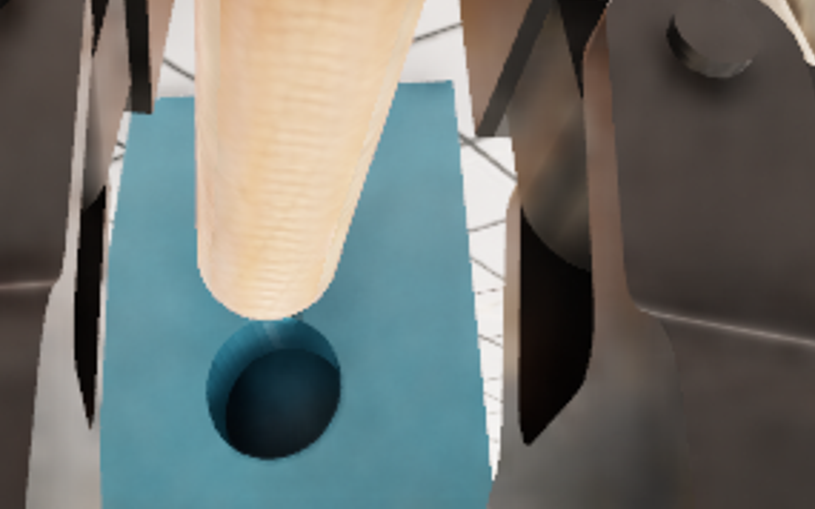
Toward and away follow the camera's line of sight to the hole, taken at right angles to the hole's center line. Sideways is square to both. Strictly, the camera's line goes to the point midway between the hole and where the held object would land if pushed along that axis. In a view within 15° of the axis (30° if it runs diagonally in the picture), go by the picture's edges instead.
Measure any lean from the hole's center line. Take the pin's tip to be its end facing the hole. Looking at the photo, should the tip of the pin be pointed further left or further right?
It should be pointed further right.
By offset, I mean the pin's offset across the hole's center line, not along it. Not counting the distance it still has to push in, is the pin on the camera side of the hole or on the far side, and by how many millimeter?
On the far side, 13 mm.
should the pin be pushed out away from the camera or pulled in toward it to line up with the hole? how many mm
pulled in toward the camera, 13 mm
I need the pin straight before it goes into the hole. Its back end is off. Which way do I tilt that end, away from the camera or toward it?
Away from the camera.
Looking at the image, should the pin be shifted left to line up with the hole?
Yes
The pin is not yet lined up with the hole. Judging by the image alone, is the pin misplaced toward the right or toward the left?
Toward the right
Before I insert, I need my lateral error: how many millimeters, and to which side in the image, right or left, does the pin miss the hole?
9 mm, right
